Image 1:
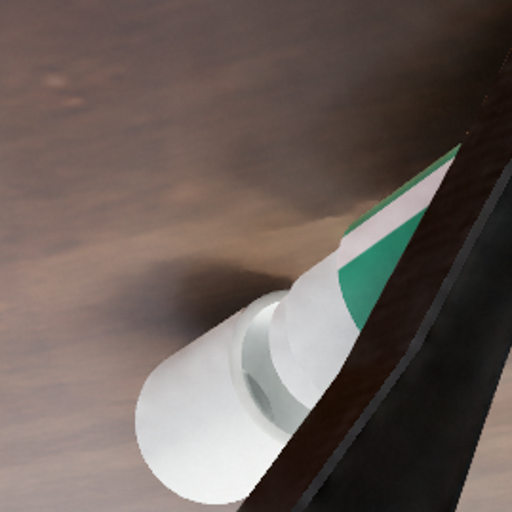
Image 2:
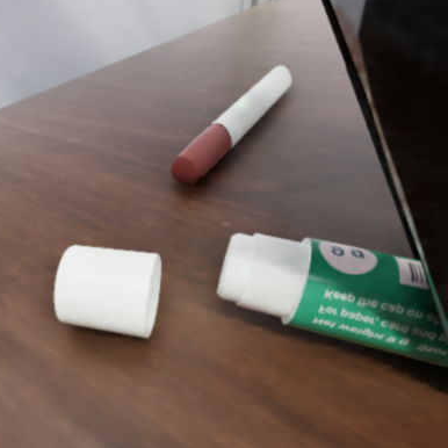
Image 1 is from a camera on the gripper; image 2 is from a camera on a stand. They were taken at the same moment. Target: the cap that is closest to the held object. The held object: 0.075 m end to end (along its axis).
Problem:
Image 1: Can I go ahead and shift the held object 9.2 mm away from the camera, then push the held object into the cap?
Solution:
No. Swing the held object's tail end 3 deg down in the image and 7 deg toward the camera, pivoting on its leading end. Then make that move, and slide it straight in.
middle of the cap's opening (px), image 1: [306, 368]
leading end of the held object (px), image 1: [323, 356]
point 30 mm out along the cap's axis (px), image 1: [471, 271]
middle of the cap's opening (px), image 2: [154, 296]
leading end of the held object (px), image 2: [224, 264]
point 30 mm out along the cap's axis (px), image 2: [298, 316]
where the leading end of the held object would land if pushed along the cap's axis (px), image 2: [159, 257]
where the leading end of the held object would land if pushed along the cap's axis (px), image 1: [246, 402]

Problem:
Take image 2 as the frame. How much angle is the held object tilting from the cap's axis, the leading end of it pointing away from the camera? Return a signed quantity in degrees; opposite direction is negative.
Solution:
-2

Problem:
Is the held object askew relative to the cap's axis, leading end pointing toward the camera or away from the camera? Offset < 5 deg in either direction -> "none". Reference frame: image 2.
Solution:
none
